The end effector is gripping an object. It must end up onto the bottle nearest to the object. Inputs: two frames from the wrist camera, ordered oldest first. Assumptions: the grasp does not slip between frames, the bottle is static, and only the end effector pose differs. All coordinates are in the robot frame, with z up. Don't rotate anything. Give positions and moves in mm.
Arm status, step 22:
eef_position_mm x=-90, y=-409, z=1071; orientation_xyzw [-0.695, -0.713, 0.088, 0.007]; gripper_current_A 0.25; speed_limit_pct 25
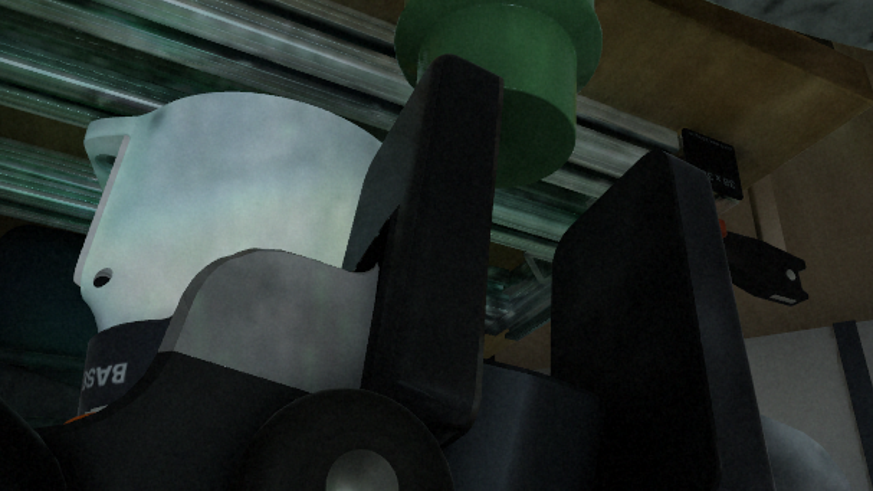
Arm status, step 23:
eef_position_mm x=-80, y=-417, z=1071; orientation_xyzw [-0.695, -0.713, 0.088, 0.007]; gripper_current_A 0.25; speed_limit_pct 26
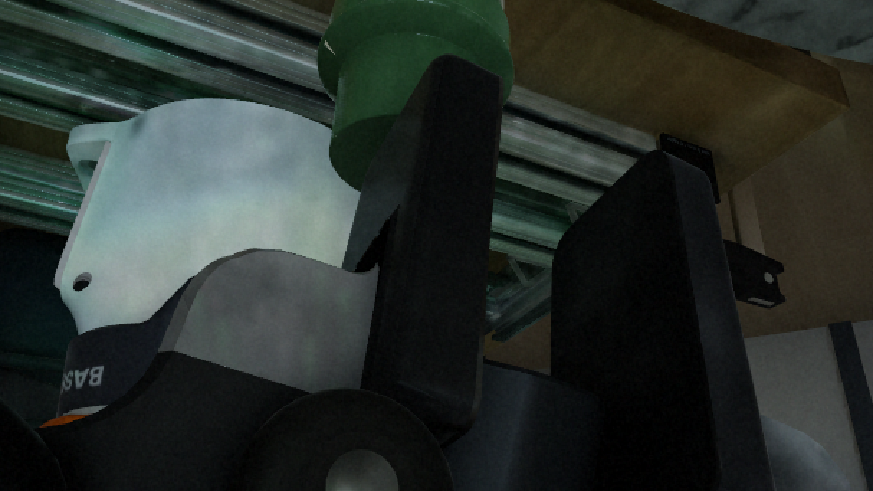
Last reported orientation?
[-0.695, -0.713, 0.088, 0.007]
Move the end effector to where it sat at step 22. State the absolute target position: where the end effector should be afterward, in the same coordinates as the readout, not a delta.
x=-90, y=-409, z=1071
